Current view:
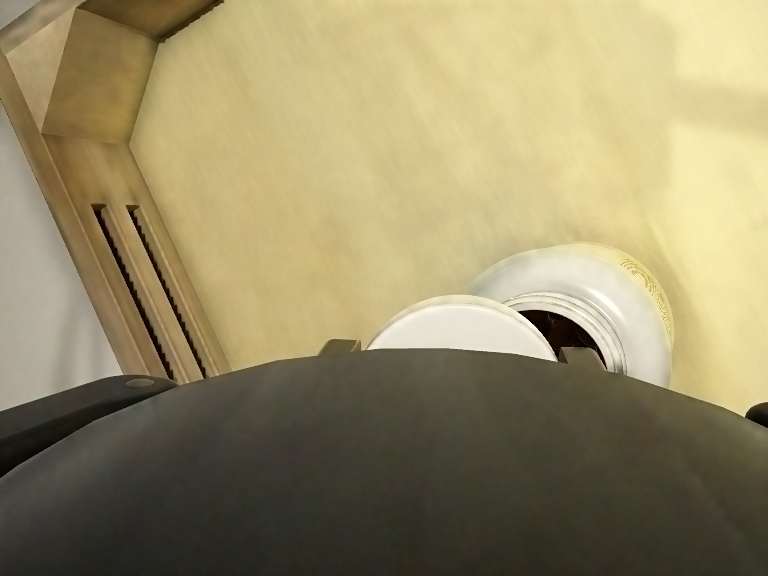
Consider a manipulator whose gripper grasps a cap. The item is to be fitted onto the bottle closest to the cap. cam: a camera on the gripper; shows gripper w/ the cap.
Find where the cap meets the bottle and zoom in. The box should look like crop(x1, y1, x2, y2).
crop(210, 116, 670, 576)
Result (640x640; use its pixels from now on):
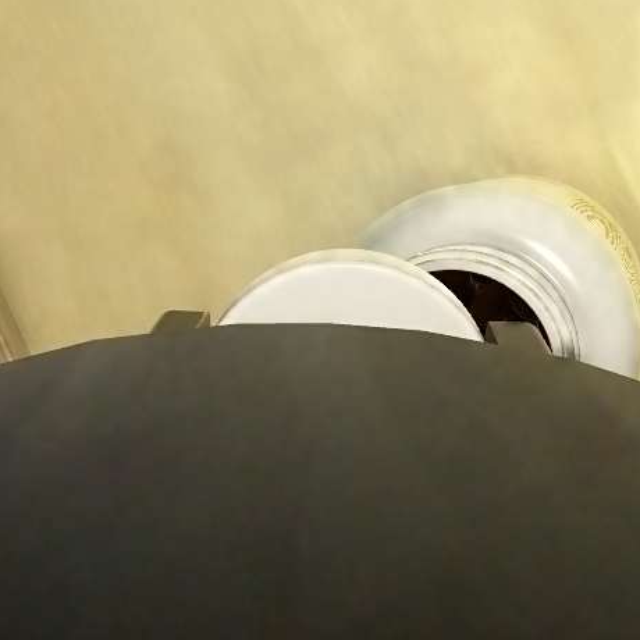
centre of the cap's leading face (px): x=346, y=393
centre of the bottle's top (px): x=452, y=368
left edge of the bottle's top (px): x=344, y=362
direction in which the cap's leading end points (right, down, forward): [0.10, -0.12, 0.99]
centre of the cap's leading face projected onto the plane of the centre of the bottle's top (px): x=389, y=357
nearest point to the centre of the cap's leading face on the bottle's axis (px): x=418, y=406
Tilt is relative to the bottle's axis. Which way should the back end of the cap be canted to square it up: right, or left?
It should be canted left.
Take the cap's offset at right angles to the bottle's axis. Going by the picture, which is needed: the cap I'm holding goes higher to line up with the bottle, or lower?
lower
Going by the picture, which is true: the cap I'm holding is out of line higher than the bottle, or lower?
higher
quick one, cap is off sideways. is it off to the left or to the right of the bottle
to the left
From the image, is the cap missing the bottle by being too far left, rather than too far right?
Yes
